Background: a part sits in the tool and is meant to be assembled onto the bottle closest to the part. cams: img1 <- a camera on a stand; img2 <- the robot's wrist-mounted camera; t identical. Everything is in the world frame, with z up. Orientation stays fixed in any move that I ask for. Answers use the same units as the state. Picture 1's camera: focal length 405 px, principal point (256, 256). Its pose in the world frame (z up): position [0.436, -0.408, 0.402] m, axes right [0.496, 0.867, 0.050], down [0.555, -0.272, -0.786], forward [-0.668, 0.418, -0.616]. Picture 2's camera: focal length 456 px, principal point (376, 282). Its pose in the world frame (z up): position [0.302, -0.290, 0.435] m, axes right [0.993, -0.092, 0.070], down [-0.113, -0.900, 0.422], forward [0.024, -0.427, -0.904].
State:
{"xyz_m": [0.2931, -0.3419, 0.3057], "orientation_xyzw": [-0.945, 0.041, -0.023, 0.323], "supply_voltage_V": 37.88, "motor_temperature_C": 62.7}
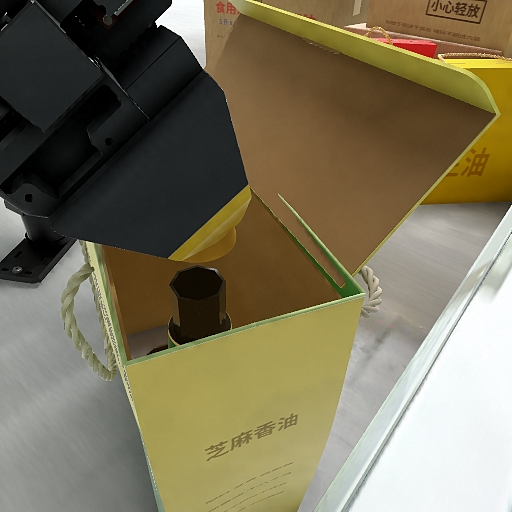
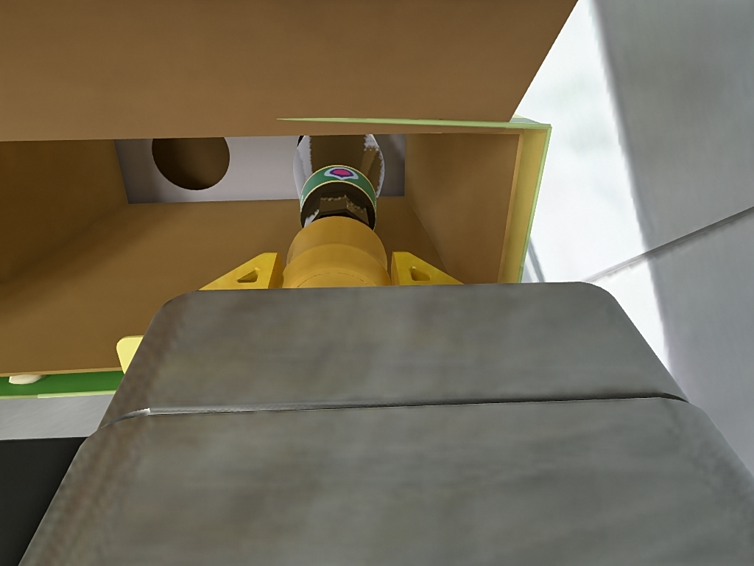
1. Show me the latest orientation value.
[-0.945, 0.041, -0.023, 0.323]

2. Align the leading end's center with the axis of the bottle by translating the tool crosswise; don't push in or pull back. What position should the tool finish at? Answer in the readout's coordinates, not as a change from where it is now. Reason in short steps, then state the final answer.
Now at [0.2931, -0.3419, 0.3057]
Move by [-0.0003, -0.0020, 0.0000]
x: 0.2931 - 0.0003 = 0.2928
y: -0.3419 - 0.0020 = -0.3439
z: 0.3057 + 0.0000 = 0.3057
Final answer: [0.2928, -0.3439, 0.3057]

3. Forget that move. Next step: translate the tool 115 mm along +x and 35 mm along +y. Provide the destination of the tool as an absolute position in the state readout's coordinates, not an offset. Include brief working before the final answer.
Now at [0.2931, -0.3419, 0.3057]
Move by [0.1150, 0.0350, 0.0000]
x: 0.2931 + 0.1150 = 0.4081
y: -0.3419 + 0.0350 = -0.3069
z: 0.3057 + 0.0000 = 0.3057
Final answer: [0.4081, -0.3069, 0.3057]
